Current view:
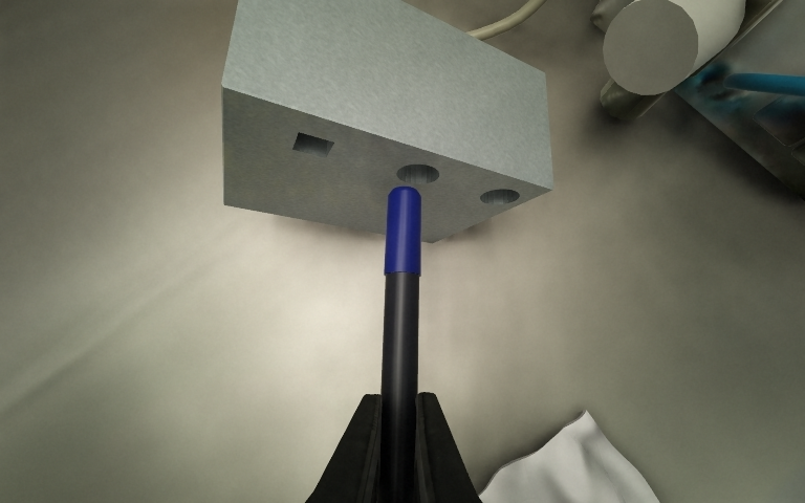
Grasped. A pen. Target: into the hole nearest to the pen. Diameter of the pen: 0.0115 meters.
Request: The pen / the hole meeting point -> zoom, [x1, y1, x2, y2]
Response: [270, 110, 510, 350]
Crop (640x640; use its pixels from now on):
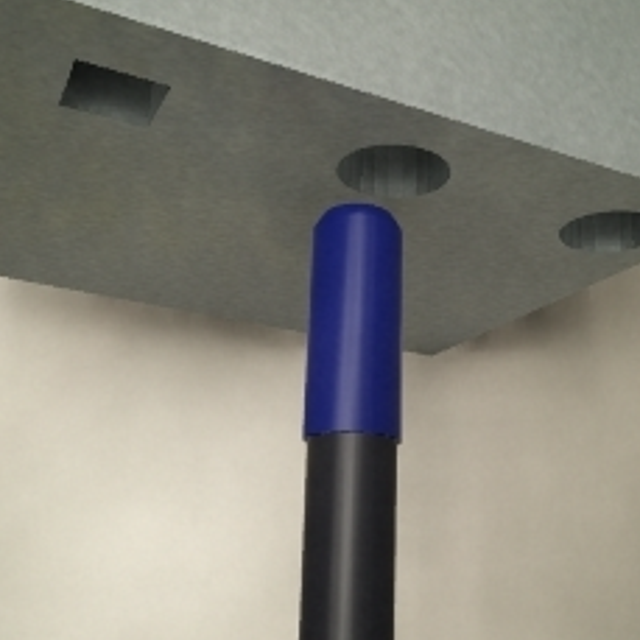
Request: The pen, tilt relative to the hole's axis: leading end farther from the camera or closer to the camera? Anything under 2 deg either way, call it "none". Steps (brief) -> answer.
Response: If it were straight, the pen would be seen about 66° from end-on
It's seen about 66° from end-on
Its back end leans 66 - 66 = 0°
So: none
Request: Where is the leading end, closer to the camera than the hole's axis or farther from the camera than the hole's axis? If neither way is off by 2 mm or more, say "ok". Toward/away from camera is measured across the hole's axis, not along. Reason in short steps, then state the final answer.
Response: Leading end at (357, 219), hole at (393, 172)
Gap along the axis ≈ 9.2 mm
Pushed straight in, it lands at (360, 152)
Its miss has a component of 19.8 px closer to the camera
Scale that way ≈ 3.71 px/mm
Offset = 19.8 / 3.71 = 5.3 mm
So: closer
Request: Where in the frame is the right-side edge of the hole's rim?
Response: (451, 174)
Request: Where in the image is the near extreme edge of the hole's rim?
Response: (395, 144)
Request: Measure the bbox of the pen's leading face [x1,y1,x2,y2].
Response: [315, 200, 400, 236]
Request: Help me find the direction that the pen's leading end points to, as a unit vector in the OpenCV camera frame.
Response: [0.03, -0.97, 0.26]
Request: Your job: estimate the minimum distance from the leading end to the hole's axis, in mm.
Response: 6.9 mm
